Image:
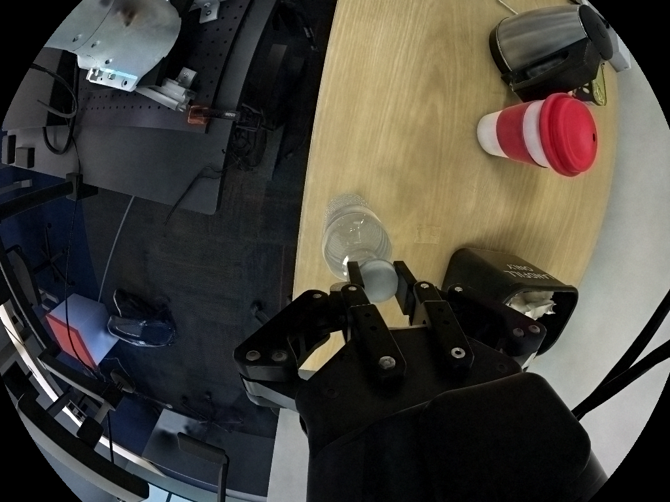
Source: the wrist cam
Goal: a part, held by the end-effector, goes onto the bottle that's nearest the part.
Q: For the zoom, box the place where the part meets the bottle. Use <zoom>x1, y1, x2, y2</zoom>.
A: <zoom>320, 220, 420, 320</zoom>
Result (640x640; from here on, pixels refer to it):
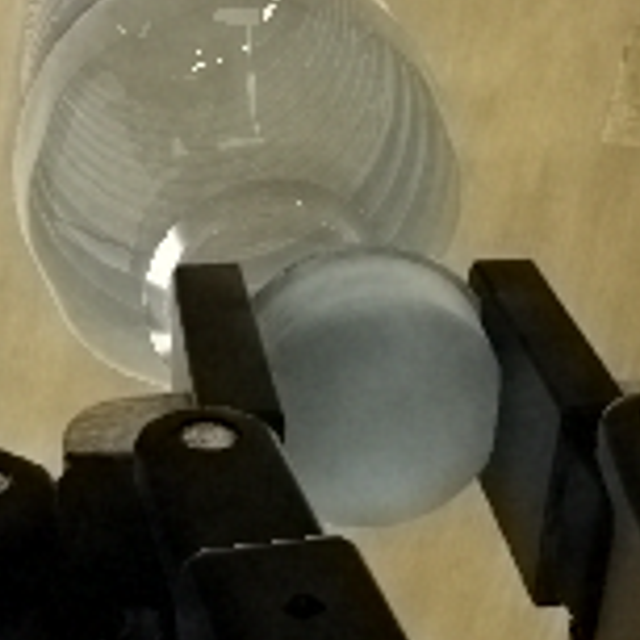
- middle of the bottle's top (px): (273,312)
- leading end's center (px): (359,366)
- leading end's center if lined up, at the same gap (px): (295,391)
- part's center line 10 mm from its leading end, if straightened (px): (375,412)
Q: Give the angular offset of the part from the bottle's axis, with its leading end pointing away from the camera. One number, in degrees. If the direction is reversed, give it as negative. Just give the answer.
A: 0
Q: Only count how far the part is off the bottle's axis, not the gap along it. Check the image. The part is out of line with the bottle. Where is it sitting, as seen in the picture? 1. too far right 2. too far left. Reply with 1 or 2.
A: 1
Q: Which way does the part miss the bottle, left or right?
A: right
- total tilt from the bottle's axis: 0°
